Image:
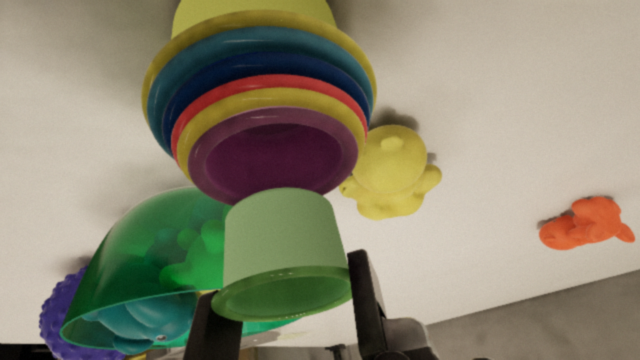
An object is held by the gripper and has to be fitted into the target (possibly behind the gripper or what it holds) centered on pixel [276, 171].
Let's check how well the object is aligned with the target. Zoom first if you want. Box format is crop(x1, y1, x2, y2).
crop(130, 60, 400, 330)
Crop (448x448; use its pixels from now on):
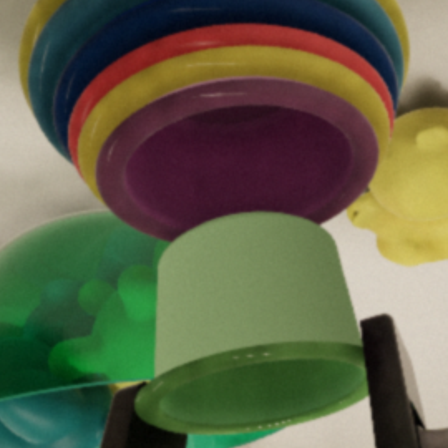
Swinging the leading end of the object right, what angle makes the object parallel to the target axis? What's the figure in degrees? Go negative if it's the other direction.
0
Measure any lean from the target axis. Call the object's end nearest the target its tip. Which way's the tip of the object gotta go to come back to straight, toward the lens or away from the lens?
Toward
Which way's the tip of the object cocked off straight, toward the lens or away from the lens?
Away
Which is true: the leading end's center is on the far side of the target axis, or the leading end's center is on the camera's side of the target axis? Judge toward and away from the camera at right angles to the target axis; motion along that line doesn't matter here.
far side
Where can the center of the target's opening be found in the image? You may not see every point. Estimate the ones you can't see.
[243, 184]
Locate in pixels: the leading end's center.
[248, 255]
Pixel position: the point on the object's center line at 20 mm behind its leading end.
[257, 329]
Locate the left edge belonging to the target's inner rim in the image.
[123, 198]
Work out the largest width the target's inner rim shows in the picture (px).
237
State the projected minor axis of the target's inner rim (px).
131
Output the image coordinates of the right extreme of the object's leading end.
[331, 244]
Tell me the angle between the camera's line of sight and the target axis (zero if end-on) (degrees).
57
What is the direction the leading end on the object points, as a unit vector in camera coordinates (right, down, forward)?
[-0.16, -0.81, 0.56]
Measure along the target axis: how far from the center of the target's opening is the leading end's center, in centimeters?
0.16 cm
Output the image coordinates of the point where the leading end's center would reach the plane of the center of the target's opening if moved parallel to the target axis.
[247, 249]
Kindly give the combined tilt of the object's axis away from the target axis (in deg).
3
